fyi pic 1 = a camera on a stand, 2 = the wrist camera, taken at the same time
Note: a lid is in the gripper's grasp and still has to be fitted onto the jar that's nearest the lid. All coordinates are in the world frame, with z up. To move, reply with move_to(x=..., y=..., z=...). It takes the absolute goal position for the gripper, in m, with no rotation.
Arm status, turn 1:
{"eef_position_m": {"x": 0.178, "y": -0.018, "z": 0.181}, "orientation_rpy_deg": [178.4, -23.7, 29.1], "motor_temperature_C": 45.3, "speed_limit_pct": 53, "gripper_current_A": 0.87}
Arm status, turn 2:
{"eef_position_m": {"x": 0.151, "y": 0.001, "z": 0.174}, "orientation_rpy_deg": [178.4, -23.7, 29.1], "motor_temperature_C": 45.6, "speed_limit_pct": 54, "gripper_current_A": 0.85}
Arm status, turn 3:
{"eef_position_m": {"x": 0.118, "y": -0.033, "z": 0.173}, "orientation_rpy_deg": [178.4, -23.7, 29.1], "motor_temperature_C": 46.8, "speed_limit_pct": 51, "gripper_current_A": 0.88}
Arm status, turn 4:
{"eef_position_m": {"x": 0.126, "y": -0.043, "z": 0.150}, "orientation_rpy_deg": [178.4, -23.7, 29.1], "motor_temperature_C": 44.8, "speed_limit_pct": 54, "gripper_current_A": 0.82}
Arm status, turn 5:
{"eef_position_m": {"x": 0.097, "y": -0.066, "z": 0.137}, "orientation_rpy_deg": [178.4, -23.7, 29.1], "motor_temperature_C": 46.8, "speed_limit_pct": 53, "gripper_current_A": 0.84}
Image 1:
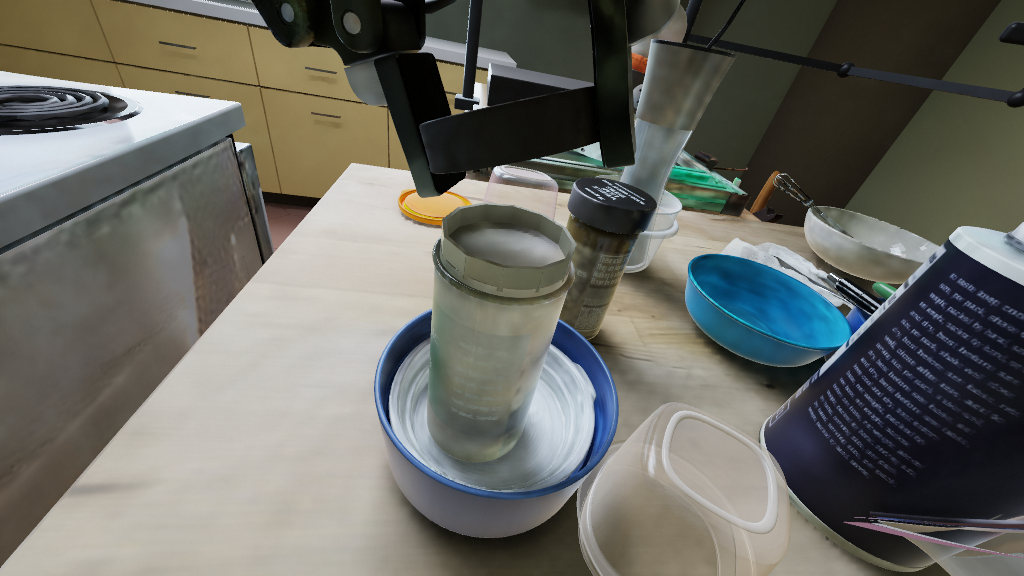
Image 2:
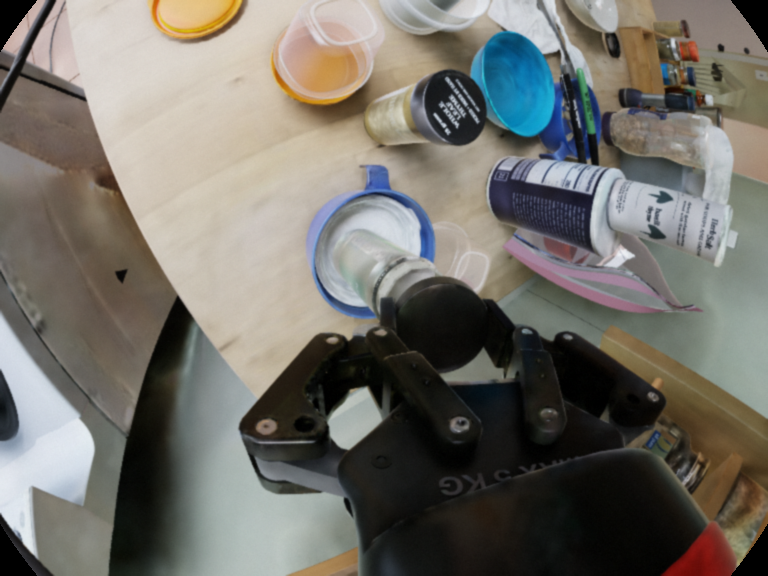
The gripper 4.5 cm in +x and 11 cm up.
move_to(x=0.142, y=-0.066, z=0.247)

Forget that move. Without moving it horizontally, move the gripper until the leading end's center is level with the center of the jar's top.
move_to(x=0.097, y=-0.066, z=0.112)

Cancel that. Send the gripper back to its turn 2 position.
move_to(x=0.151, y=0.001, z=0.174)
